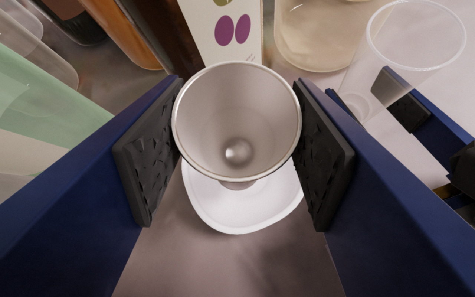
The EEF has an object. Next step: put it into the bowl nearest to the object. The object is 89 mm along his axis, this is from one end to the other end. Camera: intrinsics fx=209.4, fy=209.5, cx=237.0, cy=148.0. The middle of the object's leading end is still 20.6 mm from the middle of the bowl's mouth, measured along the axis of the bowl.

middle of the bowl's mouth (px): [241, 166]
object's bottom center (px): [237, 166]
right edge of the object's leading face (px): [261, 166]
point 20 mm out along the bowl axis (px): [238, 160]
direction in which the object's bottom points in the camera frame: [-0.01, 0.26, 0.97]
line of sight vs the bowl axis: 13 degrees
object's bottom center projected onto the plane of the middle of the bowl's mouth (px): [240, 171]
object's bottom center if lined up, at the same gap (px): [238, 160]

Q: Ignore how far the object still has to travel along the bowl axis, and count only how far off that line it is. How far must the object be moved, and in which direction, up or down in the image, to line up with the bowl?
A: 4 mm up

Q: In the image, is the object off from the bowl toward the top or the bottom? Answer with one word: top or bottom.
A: bottom
